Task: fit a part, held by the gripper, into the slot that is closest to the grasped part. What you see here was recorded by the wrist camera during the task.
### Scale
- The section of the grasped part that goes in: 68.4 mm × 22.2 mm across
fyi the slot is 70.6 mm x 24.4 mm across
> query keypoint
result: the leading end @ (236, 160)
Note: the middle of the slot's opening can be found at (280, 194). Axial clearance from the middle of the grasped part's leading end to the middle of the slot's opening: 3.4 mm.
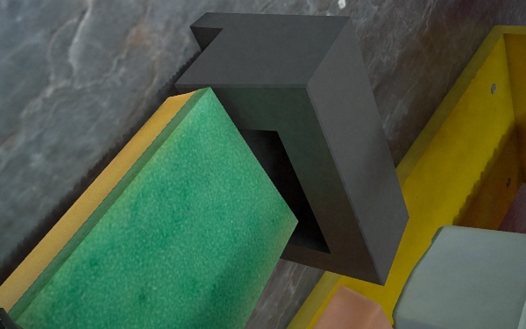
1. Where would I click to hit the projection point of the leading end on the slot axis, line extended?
(276, 200)
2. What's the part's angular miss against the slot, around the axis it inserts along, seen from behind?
10 degrees counterclockwise
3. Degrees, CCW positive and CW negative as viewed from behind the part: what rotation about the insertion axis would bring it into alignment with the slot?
-10°
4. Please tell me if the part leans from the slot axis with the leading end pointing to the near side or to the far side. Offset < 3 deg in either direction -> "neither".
neither
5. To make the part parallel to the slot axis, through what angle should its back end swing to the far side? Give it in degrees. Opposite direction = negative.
2
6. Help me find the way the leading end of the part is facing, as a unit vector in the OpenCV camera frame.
[0.49, -0.65, 0.59]
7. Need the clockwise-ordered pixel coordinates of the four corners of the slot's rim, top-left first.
(222, 127), (276, 131), (332, 254), (283, 242)
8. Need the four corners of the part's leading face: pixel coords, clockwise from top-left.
(168, 95), (210, 86), (299, 221), (256, 218)
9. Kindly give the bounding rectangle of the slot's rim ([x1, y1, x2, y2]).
[222, 127, 332, 254]
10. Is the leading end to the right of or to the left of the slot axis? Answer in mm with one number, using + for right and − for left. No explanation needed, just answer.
-21.5
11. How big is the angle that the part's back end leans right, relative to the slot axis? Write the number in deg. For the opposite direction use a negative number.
0
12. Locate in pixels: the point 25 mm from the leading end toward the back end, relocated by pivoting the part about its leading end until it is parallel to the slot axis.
(202, 210)
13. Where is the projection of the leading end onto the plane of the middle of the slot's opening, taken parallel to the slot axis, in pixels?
(240, 154)
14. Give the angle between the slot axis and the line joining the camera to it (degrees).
59
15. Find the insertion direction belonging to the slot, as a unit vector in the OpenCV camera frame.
[0.50, -0.66, 0.56]
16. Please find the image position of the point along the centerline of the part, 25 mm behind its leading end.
(203, 209)
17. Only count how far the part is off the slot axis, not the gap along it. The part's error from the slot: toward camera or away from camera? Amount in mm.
Toward camera, 9.7 mm.
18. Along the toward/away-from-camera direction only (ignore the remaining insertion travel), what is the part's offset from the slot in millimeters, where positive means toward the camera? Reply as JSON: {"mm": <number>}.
{"mm": 9.7}
